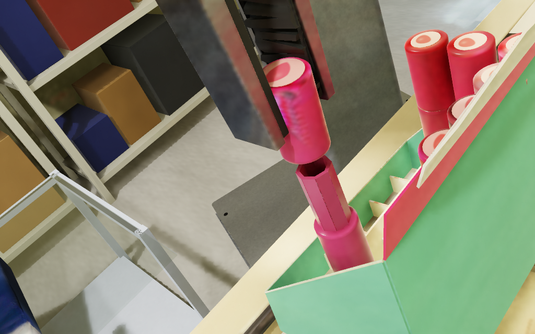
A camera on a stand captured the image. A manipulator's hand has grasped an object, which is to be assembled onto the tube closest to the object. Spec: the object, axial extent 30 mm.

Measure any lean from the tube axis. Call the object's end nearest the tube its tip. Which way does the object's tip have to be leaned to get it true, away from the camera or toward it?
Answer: Toward
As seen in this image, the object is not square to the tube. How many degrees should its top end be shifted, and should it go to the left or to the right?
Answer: 3.6 degrees, to the left
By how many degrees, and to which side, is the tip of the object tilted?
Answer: 3.6° to the left
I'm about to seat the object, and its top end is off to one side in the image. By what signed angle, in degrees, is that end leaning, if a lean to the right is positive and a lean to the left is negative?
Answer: 3.6°
